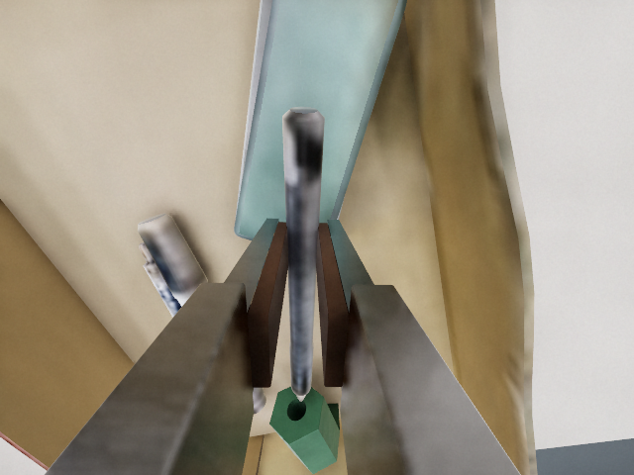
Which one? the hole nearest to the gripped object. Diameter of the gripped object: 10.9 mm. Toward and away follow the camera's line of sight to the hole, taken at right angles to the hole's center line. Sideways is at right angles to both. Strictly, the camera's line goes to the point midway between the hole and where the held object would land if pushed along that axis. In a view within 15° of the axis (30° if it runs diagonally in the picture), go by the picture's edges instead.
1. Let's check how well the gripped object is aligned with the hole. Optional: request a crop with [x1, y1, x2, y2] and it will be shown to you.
[250, 350, 350, 450]
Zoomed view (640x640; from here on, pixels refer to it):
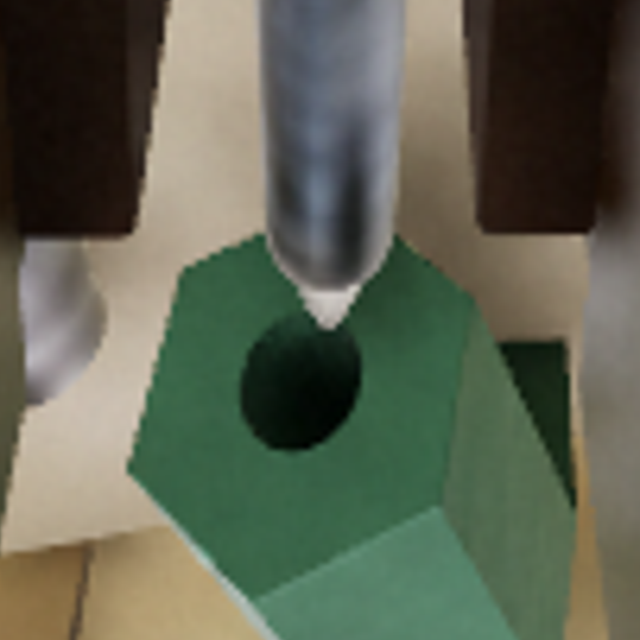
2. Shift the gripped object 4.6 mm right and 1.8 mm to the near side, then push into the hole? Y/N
No. That move goes the wrong way. Swing the gripped object's tail end 11 degrees left and 11 degrees to the far side, pivoting on its leading end. Shift the gripped object 4.6 mm left and 1.8 mm to the near side. Then slide it straight in.
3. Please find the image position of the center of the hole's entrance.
(300, 379)
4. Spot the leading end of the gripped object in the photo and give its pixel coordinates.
(329, 323)
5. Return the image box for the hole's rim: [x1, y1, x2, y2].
[238, 310, 362, 452]
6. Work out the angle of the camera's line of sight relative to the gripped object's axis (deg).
21
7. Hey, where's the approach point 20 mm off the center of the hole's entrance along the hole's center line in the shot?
(235, 276)
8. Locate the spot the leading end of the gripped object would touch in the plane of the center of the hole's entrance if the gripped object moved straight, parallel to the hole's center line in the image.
(331, 327)
